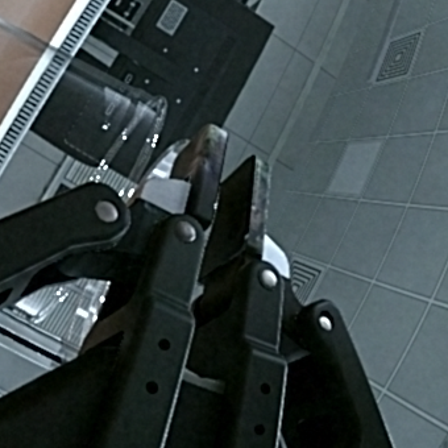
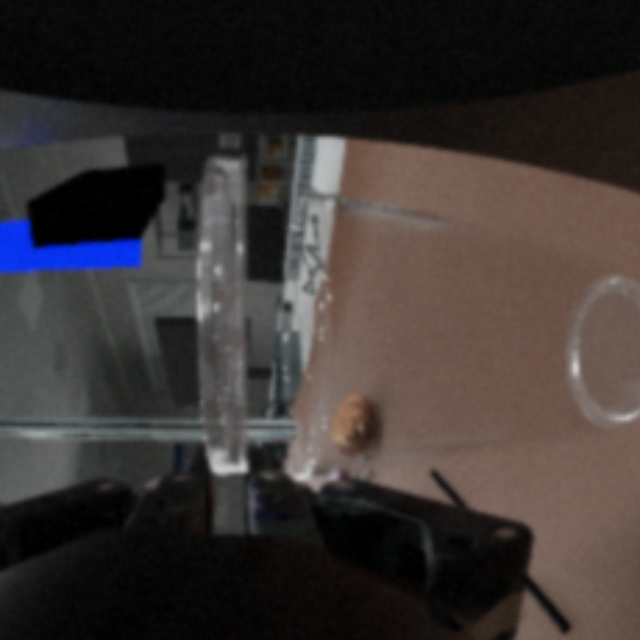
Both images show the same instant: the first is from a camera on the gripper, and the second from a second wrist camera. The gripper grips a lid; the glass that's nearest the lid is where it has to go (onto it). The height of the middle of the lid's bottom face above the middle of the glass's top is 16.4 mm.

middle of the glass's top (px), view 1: [96, 209]
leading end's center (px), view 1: [120, 253]
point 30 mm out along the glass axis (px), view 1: [164, 247]
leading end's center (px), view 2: [247, 313]
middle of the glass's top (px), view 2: [295, 334]
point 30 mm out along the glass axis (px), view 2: [206, 333]
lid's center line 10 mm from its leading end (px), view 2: [216, 314]
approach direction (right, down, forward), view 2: [1.00, 0.01, 0.06]
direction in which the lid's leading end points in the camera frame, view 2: [1.00, -0.02, 0.04]
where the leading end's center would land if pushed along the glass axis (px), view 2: [299, 314]
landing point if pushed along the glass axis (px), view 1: [83, 232]
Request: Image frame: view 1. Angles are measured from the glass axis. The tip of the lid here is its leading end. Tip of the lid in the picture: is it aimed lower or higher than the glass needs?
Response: lower
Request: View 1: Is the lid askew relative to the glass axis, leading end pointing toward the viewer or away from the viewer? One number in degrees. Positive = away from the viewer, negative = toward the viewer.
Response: +1
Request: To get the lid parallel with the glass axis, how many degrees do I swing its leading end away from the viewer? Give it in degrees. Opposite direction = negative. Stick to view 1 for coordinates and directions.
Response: -1
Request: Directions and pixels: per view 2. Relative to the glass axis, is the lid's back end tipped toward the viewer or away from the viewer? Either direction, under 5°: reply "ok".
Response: ok
